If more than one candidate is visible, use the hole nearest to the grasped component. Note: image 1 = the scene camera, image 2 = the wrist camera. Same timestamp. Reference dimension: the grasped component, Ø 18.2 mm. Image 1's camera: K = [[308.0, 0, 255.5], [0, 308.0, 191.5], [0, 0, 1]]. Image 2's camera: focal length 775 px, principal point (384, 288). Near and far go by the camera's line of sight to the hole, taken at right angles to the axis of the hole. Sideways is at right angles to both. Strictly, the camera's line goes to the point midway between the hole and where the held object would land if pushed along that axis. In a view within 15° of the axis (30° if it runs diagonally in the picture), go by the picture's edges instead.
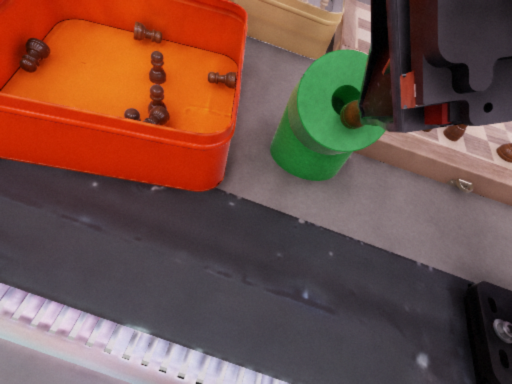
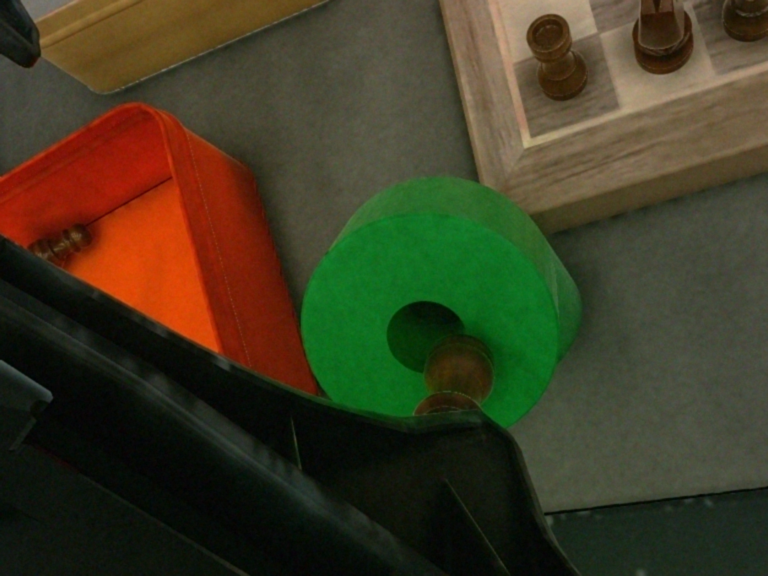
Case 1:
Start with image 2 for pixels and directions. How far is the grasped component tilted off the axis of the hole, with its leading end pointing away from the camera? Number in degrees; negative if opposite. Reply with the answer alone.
0

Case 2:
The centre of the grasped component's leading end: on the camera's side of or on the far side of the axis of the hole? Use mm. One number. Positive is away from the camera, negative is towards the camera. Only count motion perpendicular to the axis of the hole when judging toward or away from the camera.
4.2

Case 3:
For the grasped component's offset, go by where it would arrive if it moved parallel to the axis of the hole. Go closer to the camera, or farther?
Closer.
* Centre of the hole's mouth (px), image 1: (346, 101)
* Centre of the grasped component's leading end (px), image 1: (352, 116)
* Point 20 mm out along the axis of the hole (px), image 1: (358, 93)
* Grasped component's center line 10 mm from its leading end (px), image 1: (358, 113)
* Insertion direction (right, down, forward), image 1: [-0.08, -0.06, 1.00]
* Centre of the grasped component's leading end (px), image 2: (461, 363)
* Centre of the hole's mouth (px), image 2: (426, 338)
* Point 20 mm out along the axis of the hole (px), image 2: (416, 375)
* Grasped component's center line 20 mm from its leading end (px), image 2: (453, 403)
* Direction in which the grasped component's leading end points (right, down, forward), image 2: [0.18, -0.39, 0.90]
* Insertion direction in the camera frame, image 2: [0.17, -0.39, 0.90]
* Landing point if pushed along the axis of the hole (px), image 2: (461, 360)
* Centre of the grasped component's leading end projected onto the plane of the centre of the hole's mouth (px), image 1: (351, 116)
